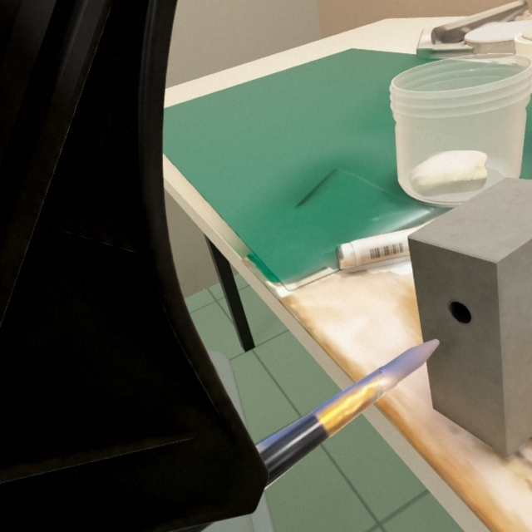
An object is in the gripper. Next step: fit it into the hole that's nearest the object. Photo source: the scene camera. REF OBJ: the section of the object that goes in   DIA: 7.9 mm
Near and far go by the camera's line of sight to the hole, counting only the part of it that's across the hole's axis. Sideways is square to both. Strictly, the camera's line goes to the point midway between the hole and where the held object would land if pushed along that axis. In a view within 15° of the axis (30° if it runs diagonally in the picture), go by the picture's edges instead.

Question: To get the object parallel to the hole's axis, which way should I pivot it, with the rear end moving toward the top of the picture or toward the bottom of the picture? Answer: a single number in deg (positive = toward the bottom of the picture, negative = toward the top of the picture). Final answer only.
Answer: 0.7
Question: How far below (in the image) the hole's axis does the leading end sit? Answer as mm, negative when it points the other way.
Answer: 3
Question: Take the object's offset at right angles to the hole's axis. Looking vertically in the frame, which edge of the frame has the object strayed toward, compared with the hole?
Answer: The bottom edge
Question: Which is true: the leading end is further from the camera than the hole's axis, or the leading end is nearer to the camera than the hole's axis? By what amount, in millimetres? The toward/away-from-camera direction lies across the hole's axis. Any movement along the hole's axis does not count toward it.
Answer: 3 mm further
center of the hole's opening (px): (460, 312)
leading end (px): (437, 341)
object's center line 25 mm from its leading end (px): (381, 381)
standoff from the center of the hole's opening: 12 mm
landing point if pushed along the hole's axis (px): (461, 323)
